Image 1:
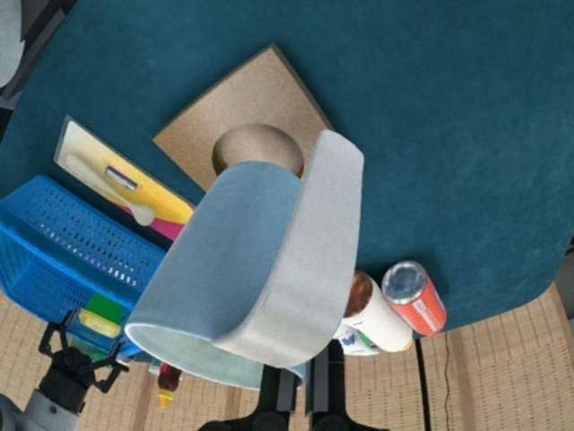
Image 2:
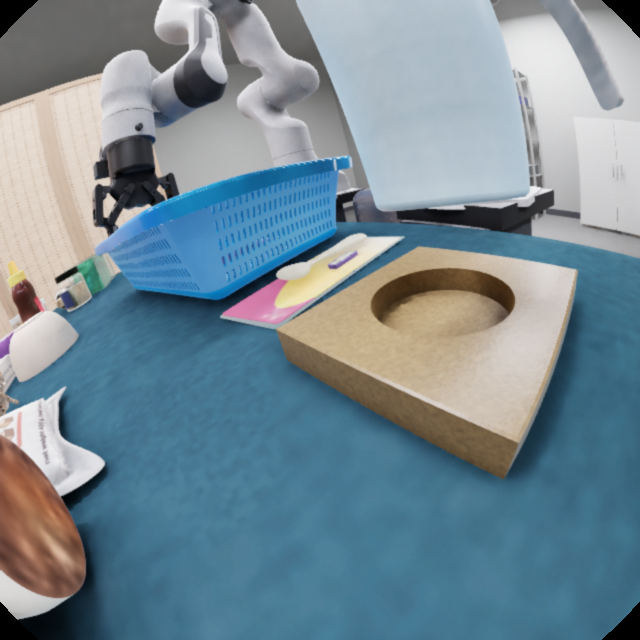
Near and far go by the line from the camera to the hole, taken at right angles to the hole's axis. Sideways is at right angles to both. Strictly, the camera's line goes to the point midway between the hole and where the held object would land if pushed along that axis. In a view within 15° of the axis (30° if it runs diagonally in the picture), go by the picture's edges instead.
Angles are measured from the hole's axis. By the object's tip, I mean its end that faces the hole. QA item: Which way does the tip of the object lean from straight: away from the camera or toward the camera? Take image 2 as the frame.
The tip leans 6° toward the camera.
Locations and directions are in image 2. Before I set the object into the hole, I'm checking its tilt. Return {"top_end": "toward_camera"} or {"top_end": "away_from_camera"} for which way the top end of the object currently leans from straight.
{"top_end": "away_from_camera"}
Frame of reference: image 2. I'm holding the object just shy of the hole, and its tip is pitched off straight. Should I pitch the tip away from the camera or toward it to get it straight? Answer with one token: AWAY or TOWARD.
AWAY
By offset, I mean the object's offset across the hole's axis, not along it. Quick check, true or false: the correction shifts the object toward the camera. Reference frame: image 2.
False
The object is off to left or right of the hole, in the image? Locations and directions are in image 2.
Right
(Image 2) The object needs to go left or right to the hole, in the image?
Left
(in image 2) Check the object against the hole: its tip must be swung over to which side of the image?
Left
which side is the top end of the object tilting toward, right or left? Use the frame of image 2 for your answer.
left
